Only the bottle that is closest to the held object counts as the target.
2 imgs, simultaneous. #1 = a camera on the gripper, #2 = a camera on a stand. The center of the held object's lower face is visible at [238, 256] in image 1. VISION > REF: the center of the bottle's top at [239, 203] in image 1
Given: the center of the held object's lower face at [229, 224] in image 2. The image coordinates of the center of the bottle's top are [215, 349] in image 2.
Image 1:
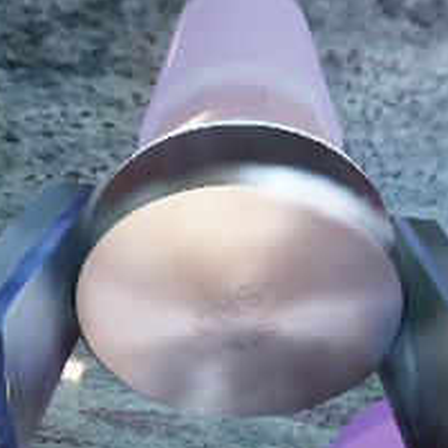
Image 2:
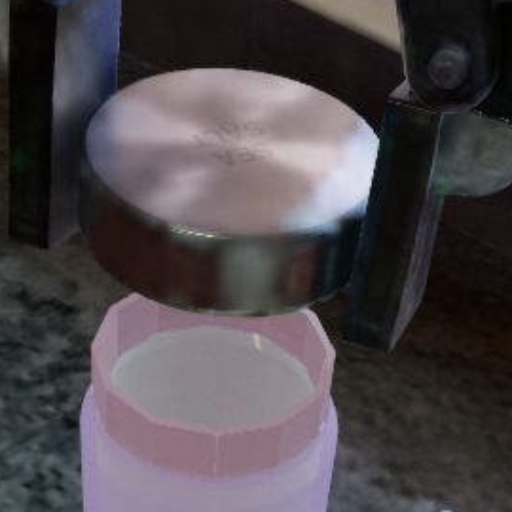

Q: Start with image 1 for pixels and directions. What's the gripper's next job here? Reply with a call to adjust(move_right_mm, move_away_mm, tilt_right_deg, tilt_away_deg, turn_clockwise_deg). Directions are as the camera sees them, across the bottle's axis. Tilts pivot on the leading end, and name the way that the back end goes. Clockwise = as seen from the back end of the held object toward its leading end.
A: adjust(0.0, 4.6, 0, 0, 0)
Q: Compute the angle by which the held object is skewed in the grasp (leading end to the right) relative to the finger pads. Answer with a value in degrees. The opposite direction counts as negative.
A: -1
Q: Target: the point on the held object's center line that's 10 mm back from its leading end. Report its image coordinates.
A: [237, 302]
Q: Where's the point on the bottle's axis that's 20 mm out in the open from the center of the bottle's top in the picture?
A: [238, 273]
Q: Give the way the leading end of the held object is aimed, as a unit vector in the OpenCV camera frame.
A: [0.03, -0.63, 0.78]
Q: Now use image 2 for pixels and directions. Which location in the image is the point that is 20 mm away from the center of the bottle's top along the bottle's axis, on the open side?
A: [221, 248]
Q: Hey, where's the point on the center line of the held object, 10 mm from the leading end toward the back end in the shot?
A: [233, 168]
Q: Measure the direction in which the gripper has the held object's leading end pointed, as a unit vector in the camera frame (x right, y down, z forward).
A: [-0.13, 0.70, 0.70]
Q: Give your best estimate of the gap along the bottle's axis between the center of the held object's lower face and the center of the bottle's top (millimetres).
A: 21.4
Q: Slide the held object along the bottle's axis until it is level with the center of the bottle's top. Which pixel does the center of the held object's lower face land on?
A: [223, 331]
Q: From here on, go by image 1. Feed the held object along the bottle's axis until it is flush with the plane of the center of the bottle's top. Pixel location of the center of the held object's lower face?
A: [239, 182]
